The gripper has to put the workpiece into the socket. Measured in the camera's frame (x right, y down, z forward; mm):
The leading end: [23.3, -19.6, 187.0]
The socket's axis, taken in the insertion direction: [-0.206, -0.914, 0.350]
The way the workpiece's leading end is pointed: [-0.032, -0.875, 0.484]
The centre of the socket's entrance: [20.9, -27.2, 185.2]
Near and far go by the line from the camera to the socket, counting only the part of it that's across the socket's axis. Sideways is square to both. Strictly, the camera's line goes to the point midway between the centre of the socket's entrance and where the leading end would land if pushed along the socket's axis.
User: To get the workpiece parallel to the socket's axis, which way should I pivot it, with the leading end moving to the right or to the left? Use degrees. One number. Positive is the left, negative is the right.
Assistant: 7.8
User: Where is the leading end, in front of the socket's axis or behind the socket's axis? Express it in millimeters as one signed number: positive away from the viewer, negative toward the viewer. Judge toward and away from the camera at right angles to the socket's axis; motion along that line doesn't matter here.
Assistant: 4.5
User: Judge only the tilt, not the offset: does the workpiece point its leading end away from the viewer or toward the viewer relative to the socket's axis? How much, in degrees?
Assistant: Away, 10.2°
